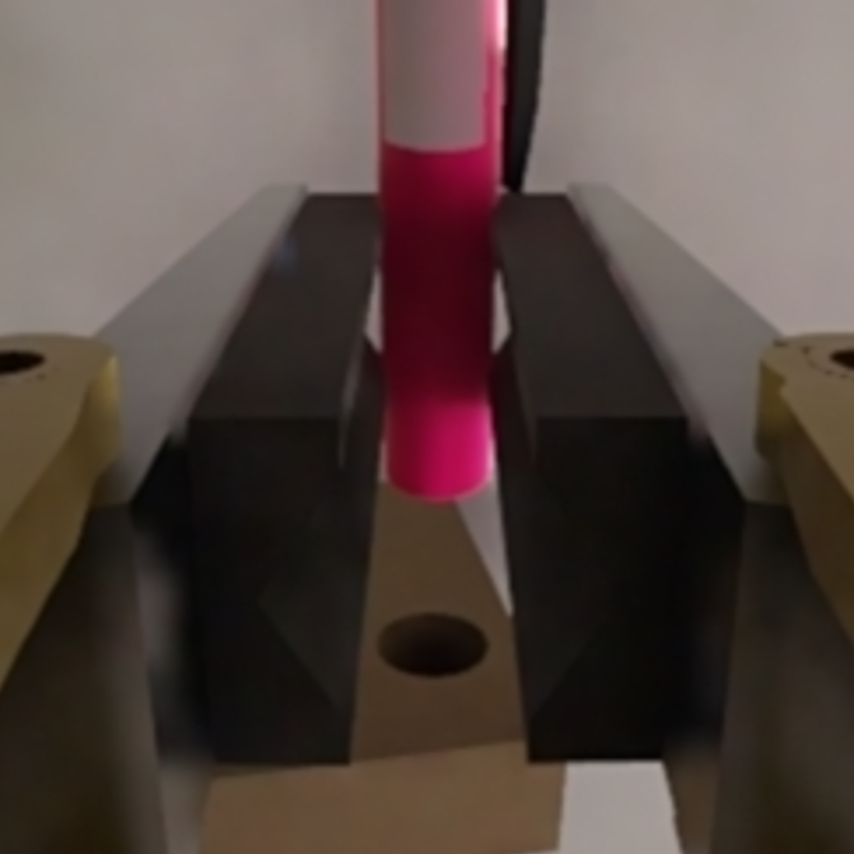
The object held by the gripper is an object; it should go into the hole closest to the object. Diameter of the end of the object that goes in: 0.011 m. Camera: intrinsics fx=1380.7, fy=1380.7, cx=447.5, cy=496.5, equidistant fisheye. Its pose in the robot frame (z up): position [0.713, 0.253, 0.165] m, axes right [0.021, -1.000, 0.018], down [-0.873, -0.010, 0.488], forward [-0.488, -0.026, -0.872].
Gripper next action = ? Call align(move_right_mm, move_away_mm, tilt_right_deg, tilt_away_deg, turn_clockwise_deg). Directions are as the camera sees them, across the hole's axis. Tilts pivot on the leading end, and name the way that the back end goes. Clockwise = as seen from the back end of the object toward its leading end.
align(-0.2, 0.3, 1, 7, 0)

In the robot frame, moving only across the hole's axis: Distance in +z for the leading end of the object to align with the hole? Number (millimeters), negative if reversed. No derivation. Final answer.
-0.3

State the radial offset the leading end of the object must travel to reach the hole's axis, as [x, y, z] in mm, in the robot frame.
[0.0, 0.2, -0.3]

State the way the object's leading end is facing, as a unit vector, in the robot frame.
[-0.99, -0.02, -0.12]

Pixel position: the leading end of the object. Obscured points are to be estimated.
(437, 468)

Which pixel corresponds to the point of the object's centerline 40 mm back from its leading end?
(438, 95)

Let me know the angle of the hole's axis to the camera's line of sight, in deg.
55°

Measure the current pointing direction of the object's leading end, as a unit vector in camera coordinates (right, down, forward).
[-0.01, 0.81, 0.59]

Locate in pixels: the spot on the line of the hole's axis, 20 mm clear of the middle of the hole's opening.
(435, 486)

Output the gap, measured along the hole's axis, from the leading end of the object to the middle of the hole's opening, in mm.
22.3 mm

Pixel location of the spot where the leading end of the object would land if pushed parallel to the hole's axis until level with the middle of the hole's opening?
(433, 645)

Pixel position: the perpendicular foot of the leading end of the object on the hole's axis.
(435, 466)
